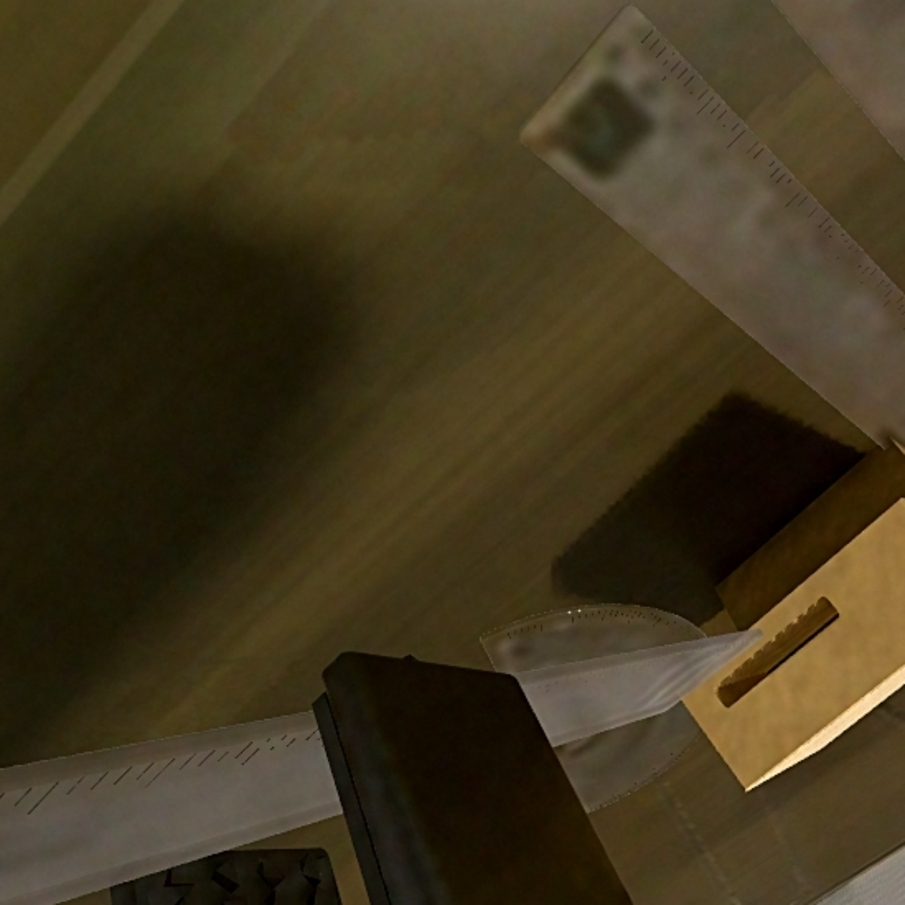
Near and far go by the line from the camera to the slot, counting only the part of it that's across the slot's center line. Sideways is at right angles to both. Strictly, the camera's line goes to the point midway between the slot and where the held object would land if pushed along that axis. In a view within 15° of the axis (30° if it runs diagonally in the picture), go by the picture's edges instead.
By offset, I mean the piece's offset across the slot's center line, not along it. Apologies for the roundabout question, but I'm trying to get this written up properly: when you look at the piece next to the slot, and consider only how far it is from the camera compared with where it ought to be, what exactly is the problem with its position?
It's too far from the camera
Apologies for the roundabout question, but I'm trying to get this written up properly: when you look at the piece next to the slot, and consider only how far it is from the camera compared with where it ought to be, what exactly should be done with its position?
Move it closer to the camera
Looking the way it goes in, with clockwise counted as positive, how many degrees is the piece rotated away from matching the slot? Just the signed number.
+3
